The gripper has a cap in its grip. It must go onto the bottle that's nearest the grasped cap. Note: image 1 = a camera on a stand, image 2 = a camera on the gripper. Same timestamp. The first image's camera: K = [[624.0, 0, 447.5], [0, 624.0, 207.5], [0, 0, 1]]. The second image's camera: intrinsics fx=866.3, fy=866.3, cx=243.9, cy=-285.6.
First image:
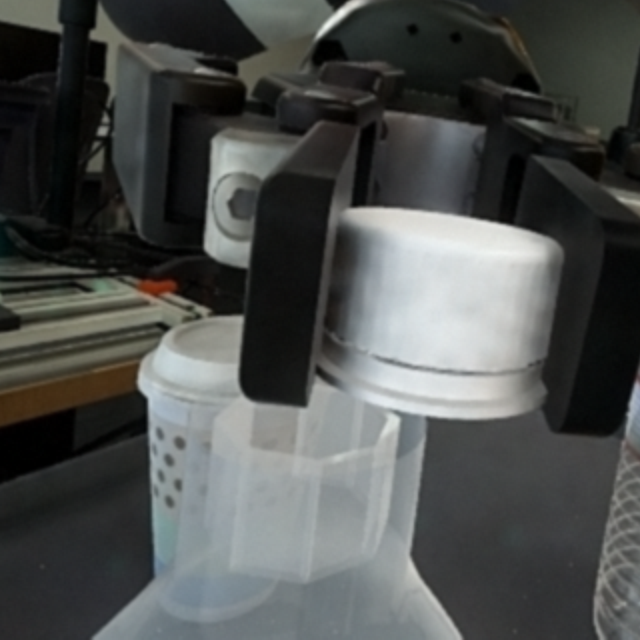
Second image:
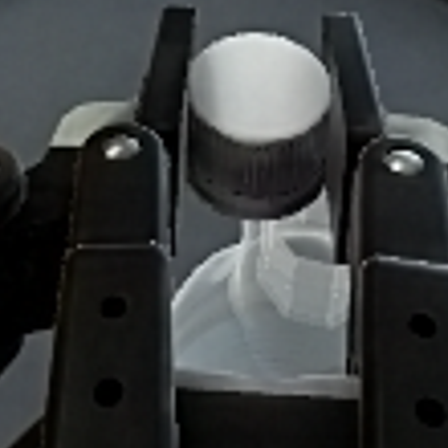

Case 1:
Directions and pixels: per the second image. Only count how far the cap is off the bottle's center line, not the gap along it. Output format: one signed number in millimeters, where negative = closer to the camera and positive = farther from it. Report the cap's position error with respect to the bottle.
2
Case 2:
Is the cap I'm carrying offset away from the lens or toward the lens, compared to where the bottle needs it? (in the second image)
It's offset away from the lens.
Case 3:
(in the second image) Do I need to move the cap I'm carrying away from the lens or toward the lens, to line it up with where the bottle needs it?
I need to move it toward the lens.
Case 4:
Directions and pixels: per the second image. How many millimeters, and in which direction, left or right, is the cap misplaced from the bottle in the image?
13 mm, left
